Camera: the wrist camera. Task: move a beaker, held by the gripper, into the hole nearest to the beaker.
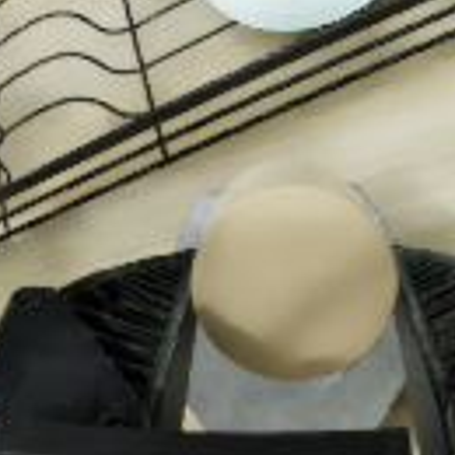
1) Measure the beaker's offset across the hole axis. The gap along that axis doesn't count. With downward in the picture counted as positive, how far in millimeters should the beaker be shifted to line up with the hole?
+35.2 mm
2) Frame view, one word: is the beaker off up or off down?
up
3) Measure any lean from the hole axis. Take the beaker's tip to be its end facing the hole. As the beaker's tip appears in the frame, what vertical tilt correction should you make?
Tip tilted down
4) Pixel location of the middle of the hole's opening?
[288, 324]
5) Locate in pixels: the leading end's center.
[289, 238]
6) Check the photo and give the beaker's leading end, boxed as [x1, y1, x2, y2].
[209, 158, 369, 313]
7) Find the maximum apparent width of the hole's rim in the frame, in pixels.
159
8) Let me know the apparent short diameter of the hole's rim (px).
151
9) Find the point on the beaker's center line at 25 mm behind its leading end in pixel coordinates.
[291, 257]
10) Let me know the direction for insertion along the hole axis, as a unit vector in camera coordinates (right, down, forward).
[-0.02, 0.04, 1.00]
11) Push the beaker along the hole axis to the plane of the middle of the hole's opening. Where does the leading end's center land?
[288, 234]
